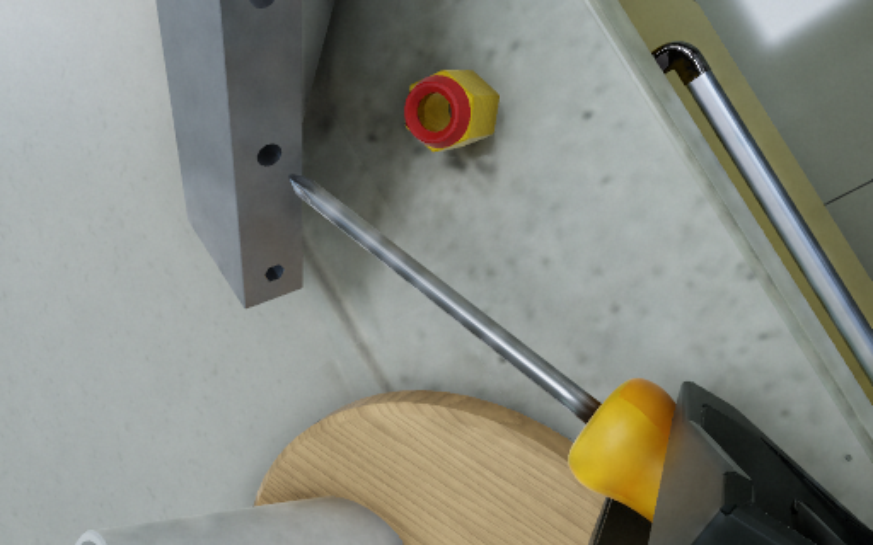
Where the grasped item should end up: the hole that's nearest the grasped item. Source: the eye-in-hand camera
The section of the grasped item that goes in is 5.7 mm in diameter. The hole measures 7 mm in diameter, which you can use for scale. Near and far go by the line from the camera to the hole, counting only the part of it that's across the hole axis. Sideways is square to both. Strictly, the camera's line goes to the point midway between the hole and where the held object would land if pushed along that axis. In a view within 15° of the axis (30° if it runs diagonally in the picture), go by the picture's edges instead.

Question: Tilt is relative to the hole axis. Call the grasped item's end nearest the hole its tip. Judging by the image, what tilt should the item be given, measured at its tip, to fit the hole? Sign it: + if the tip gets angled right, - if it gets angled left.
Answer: 11°
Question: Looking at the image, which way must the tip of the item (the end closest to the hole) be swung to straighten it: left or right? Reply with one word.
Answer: right
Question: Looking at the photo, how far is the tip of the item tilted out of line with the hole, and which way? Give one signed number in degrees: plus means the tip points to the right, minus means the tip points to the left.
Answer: -11°
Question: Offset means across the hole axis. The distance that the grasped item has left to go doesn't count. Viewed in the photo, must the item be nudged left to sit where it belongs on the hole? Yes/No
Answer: Yes
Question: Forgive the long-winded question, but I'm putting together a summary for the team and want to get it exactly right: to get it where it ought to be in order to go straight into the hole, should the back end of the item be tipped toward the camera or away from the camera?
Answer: Toward
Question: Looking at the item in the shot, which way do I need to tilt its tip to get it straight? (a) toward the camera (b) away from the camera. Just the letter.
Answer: b
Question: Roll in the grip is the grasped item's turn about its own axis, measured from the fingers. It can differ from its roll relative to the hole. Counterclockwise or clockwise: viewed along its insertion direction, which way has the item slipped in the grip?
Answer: It has slipped counterclockwise in the grip.
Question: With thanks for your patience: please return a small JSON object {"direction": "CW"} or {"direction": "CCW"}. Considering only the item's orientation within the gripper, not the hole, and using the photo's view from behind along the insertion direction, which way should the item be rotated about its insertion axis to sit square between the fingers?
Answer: {"direction": "CW"}
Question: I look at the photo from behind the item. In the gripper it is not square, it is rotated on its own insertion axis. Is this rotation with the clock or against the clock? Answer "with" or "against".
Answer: against
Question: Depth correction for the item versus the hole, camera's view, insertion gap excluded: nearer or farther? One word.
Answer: nearer
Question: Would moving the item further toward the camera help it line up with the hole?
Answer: Yes
